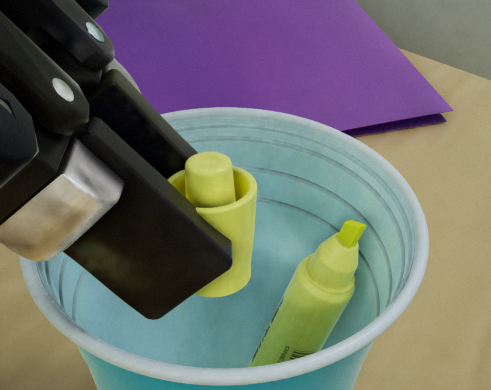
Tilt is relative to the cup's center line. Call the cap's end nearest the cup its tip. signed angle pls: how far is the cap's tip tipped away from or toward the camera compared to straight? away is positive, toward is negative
-9°

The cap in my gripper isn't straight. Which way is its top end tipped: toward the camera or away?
Away from the camera.

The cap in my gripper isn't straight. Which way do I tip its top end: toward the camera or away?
Toward the camera.

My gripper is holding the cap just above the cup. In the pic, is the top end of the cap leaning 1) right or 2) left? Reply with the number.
2

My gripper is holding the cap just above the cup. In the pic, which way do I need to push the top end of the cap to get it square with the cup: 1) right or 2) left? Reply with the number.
1

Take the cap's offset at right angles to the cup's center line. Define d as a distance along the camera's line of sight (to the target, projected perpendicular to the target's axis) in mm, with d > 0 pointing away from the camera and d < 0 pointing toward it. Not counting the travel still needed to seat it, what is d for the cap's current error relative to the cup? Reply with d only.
-23

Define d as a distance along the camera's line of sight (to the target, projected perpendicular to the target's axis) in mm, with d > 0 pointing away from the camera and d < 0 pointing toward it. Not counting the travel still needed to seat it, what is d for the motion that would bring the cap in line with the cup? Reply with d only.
23

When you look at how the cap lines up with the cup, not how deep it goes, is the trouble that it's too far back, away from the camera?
No

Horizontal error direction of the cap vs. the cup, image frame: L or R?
L

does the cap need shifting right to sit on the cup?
yes

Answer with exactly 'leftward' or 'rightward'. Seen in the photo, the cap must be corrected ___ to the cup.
rightward
